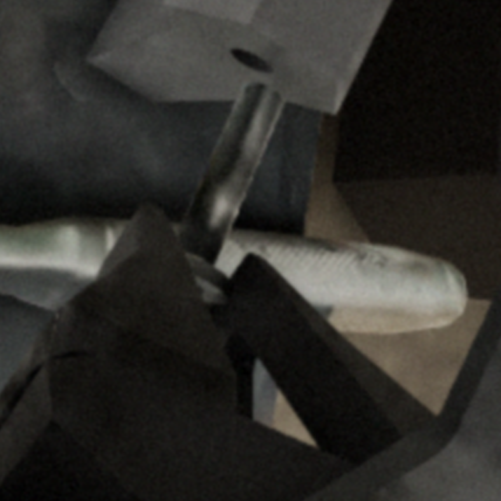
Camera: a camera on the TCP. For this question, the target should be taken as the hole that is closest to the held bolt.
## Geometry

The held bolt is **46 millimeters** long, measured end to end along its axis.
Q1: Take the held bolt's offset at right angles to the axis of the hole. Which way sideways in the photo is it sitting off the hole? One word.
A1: right

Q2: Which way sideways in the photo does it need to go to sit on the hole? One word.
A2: left

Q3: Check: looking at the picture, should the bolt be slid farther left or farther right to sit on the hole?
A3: Farther left

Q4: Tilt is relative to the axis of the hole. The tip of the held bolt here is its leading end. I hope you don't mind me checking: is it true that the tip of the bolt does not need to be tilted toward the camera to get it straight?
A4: No

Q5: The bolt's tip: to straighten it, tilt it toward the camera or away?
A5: Toward, by 7°.

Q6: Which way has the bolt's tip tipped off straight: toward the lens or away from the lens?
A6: Away from the lens, by 7°.

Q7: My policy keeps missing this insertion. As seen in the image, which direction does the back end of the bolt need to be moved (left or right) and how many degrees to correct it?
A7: Left, 3 degrees

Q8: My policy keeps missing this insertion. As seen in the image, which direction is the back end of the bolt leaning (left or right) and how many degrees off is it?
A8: Right, 3 degrees
